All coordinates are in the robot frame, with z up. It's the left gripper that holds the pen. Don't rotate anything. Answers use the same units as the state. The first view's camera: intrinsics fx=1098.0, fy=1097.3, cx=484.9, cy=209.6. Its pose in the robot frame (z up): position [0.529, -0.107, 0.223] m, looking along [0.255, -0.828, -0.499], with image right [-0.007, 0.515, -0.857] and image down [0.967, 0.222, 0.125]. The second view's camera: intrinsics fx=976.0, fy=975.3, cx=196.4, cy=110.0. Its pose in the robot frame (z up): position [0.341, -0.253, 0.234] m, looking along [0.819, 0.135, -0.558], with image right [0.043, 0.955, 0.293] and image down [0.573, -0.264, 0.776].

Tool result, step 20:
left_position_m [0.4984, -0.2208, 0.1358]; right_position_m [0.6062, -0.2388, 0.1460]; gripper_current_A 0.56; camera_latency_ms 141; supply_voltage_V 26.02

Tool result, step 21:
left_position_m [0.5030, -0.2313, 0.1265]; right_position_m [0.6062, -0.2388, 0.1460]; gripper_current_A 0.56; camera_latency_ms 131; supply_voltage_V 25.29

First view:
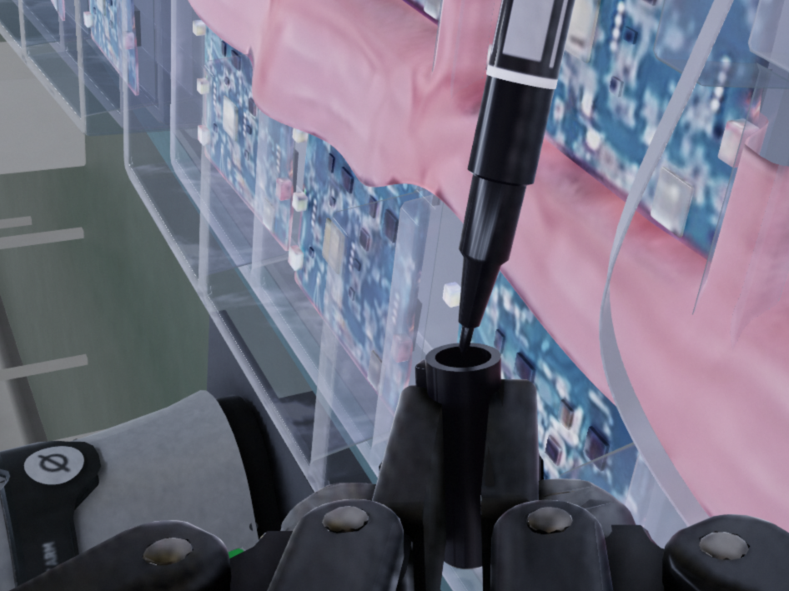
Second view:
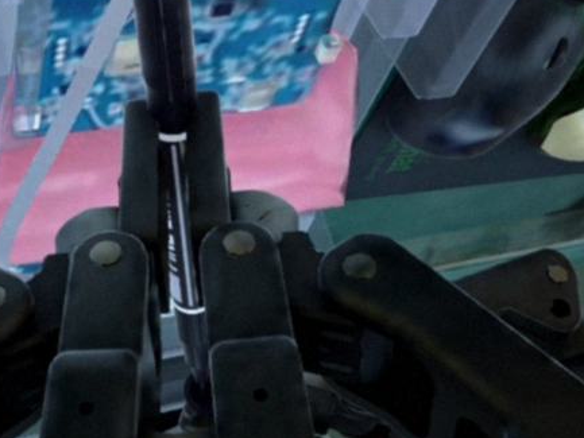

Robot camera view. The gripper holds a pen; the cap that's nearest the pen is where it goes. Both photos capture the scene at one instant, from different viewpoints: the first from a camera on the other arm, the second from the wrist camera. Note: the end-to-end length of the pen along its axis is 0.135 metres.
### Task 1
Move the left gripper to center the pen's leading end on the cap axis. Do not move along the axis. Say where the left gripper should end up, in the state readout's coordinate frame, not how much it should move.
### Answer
[0.5030, -0.2309, 0.1267]
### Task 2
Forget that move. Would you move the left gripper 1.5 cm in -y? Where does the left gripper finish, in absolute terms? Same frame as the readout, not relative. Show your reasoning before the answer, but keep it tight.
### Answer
Now at [0.5030, -0.2313, 0.1265]
Move by [0.0000, -0.0150, 0.0000]
x: 0.5030 + 0.0000 = 0.5030
y: -0.2313 - 0.0150 = -0.2463
z: 0.1265 + 0.0000 = 0.1265
Final answer: [0.5030, -0.2463, 0.1265]
